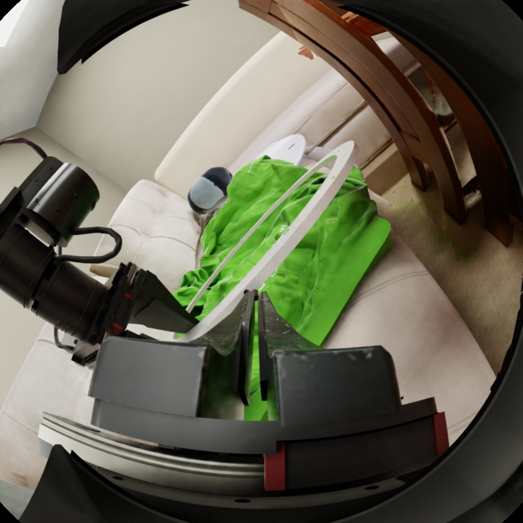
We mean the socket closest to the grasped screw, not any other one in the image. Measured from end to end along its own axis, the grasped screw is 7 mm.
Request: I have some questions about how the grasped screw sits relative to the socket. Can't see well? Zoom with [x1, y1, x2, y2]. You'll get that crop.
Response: [210, 250, 310, 350]
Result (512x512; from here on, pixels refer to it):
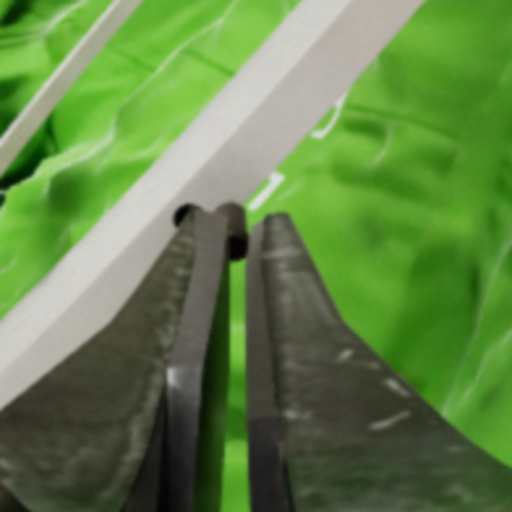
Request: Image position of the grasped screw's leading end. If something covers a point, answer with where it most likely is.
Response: (230, 215)
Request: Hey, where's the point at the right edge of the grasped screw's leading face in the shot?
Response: (246, 215)
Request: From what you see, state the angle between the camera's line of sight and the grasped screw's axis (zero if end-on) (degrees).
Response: 37
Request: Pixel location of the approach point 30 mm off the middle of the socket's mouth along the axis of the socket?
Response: (182, 317)
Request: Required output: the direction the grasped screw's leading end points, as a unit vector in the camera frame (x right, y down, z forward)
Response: [-0.05, -0.49, 0.87]
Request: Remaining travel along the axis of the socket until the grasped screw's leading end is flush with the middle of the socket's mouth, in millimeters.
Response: 5.5 mm
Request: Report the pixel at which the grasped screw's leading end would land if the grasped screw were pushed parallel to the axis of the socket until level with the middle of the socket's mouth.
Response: (230, 200)
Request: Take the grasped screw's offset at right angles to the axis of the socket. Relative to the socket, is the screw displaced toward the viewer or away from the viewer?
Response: Toward the viewer
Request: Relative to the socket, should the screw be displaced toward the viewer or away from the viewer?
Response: Away from the viewer
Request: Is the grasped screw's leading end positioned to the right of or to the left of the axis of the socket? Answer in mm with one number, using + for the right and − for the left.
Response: 5.1
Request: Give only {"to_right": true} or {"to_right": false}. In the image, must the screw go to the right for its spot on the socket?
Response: {"to_right": false}
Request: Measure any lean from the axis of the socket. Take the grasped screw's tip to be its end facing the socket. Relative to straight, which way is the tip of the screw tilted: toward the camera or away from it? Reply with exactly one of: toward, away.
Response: toward
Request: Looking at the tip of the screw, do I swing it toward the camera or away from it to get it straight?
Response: Away
